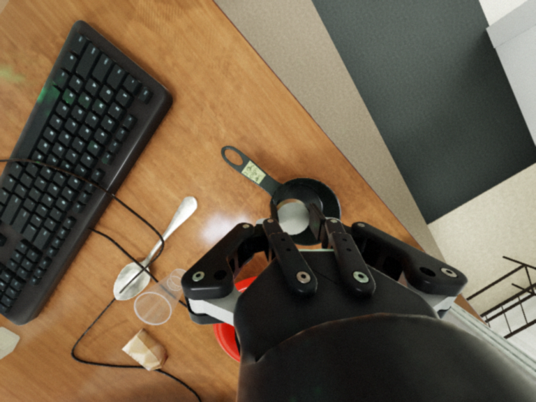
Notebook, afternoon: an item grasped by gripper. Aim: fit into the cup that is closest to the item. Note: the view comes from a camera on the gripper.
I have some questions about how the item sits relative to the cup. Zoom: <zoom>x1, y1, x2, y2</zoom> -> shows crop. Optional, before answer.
<zoom>210, 80, 410, 280</zoom>
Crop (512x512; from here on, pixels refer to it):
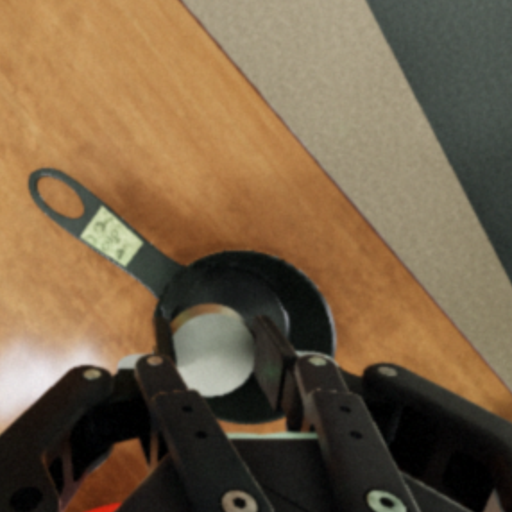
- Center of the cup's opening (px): (243, 340)
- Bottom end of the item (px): (207, 346)
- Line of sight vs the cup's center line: 18.4 deg
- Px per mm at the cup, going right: 2.1
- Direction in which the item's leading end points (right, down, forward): [-0.02, -0.29, 0.96]

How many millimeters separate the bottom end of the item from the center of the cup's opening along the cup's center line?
Can't tell exactly from this far: probably 8 to 29 mm. A closer look would settle it.
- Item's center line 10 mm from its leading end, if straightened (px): (210, 352)
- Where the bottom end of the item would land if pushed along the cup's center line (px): (203, 336)
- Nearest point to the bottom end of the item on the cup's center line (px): (252, 350)

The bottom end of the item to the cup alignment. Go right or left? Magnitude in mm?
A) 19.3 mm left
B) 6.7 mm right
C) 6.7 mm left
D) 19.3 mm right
D

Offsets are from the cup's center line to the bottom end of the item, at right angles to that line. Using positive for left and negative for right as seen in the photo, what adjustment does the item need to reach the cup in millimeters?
-19.3 mm

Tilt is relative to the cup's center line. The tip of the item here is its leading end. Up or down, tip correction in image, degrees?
Down 6.9°

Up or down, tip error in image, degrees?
Up 6.9°

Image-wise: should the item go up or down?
Down

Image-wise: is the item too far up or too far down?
Too far up
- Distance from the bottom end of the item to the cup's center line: 19.4 mm
